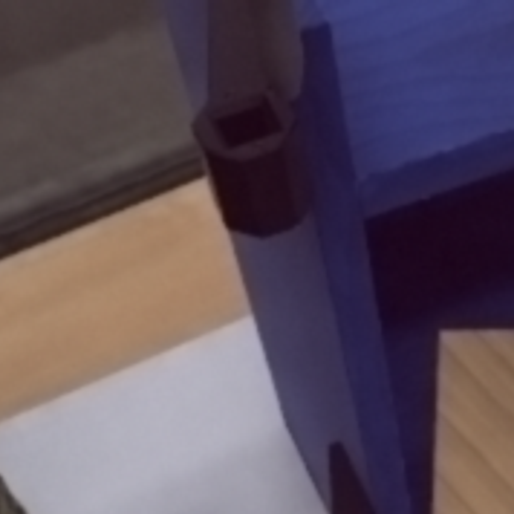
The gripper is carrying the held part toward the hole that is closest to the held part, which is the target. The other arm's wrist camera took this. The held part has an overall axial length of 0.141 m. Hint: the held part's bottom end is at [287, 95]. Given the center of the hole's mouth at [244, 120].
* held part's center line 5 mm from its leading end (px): [279, 52]
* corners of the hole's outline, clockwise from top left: [210, 111], [262, 95], [279, 129], [227, 146]
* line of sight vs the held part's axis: 65°
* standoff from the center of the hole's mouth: 2.4 mm
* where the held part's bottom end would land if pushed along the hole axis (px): [291, 113]
